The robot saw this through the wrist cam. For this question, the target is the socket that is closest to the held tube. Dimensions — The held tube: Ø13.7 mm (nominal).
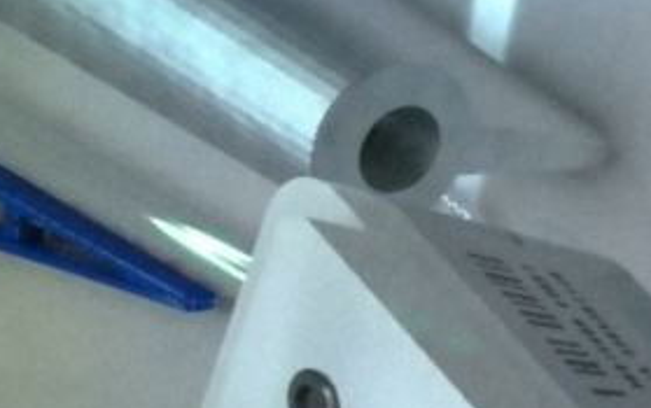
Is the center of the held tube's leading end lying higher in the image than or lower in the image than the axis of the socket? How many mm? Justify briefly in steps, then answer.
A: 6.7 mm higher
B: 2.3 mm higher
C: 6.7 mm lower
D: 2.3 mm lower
Leading end at (527, 245), socket at (401, 150)
Gap along the axis ≈ 20.4 mm
Pushed straight in, it lands at (401, 166)
Its miss has a component of 13.6 px down in the image
Scale that way ≈ 6.0 px/mm
Offset = 13.6 / 6.0 = 2.3 mm
So: D
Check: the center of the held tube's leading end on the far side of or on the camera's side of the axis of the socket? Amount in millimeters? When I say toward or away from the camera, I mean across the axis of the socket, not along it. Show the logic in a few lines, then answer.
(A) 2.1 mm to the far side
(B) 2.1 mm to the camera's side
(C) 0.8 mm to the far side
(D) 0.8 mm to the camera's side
Leading end at (527, 245), socket at (401, 150)
Gap along the axis ≈ 20.4 mm
Pushed straight in, it lands at (401, 166)
Its miss has a component of 9.2 px away from the camera
Scale that way ≈ 4.47 px/mm
Offset = 9.2 / 4.47 = 2.1 mm
So: A
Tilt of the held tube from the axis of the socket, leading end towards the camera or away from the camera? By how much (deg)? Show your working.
If it were straight, the held tube would be seen about 66° from end-on
It's seen about 67° from end-on
Its tail end leans 67 - 66 = 1° away from the camera, so its leading end points towards the camera
So: towards, 1°
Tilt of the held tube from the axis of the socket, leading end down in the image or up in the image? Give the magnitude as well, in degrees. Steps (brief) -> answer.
Leading end at (527, 245)
10 mm back along its center line: (583, 284)
If it were straight, that would be at (585, 281)
The difference has a component of 3.2 px down in the image
At about 5.51 px/mm, that's 3.2 / 5.51 = 0.6 mm
Its tail end leans asin(0.6 / 10) = 3° that way, so its leading end points up in the image
So: up, 3°
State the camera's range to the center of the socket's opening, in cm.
17.6 cm
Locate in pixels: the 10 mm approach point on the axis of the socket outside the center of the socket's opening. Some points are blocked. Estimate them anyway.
(466, 191)
